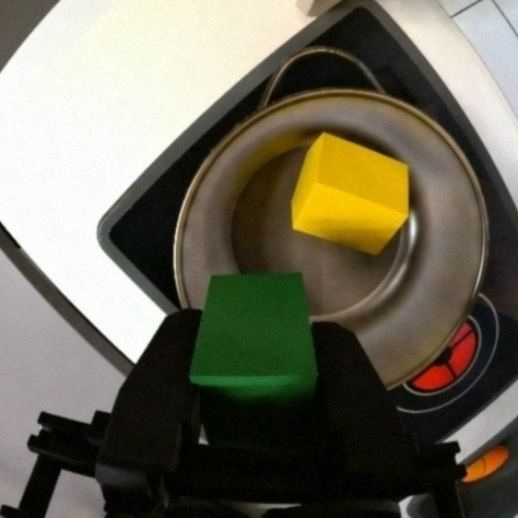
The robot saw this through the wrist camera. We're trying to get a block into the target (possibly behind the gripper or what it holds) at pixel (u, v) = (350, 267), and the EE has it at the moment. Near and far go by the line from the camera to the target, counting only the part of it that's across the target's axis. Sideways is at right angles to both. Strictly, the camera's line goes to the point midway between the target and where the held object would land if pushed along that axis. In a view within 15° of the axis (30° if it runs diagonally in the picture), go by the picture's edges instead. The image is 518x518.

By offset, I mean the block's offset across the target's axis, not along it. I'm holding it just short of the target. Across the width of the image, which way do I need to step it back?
To the right.

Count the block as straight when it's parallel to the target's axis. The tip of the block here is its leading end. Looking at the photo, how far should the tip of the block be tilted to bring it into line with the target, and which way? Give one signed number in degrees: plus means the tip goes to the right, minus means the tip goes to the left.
-8°

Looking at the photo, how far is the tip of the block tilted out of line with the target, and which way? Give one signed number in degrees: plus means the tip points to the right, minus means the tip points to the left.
8°

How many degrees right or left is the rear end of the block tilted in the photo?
8° left.

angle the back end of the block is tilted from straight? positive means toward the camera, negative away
-13°
